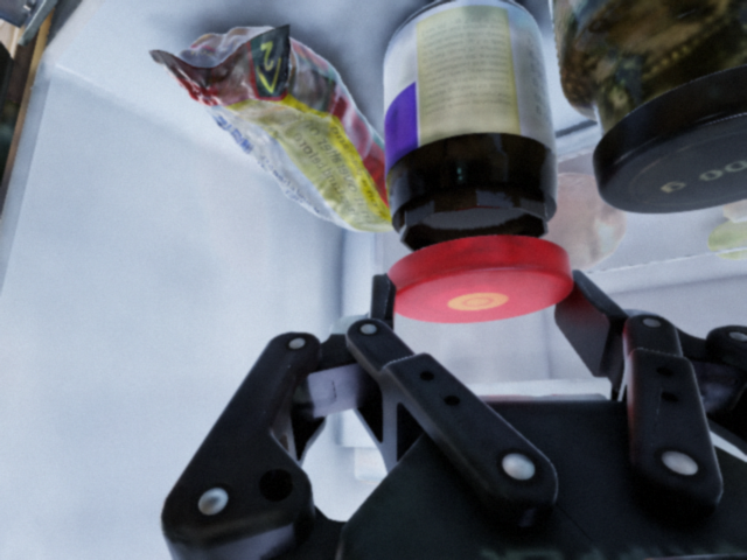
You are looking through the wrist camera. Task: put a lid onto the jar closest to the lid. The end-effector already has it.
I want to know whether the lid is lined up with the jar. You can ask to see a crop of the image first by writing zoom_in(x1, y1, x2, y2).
zoom_in(300, 70, 640, 410)
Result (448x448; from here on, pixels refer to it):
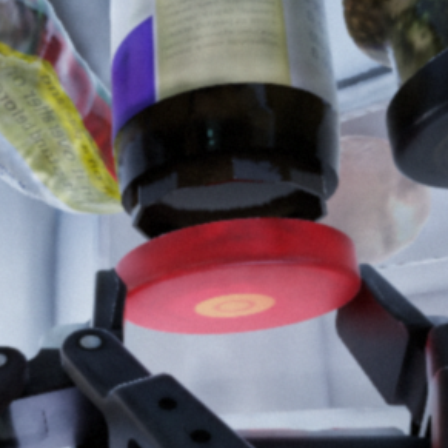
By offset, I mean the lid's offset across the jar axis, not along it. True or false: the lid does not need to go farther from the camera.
False
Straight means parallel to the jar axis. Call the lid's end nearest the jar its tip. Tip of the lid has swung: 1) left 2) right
1
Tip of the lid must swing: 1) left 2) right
2
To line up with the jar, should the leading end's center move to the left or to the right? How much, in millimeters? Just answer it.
right, 0.2 mm
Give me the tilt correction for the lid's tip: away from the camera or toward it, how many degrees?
Toward the camera, 4°
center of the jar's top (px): [227, 220]
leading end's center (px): [230, 267]
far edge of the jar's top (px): [229, 249]
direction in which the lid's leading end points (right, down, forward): [-0.03, -0.94, 0.34]
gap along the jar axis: 18.2 mm
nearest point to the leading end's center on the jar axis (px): [231, 278]
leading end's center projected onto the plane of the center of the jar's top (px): [225, 206]
